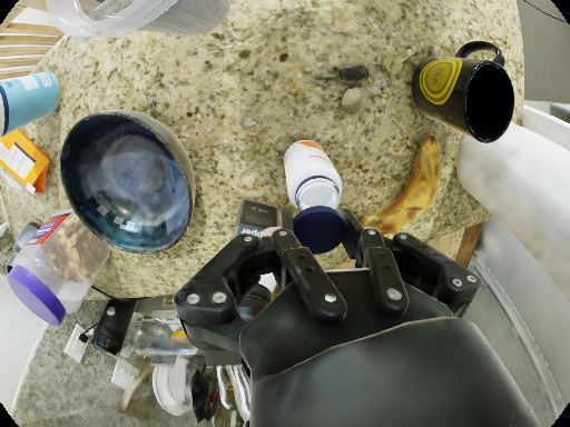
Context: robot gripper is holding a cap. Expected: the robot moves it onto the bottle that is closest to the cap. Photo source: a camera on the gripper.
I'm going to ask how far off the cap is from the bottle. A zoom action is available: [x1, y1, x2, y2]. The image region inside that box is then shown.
[250, 160, 370, 280]
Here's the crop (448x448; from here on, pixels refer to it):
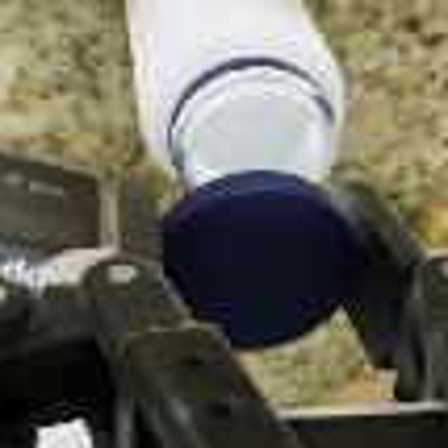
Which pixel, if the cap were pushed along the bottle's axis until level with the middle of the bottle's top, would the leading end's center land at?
[225, 158]
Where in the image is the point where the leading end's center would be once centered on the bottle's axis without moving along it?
[290, 255]
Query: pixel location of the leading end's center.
[250, 256]
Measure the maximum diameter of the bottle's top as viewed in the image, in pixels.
151 px
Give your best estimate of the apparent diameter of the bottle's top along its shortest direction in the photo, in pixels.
126 px
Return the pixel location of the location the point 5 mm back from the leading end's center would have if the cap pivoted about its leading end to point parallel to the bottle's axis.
[255, 272]
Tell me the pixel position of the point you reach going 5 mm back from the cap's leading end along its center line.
[254, 273]
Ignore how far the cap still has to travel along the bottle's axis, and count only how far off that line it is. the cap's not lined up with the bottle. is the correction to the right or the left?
to the right
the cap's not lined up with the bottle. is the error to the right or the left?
to the left
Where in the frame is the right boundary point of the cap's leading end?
[351, 227]
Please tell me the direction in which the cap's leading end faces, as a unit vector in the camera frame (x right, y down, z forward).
[-0.04, -0.57, 0.82]
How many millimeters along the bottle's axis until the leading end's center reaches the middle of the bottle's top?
35 mm
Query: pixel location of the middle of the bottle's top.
[259, 158]
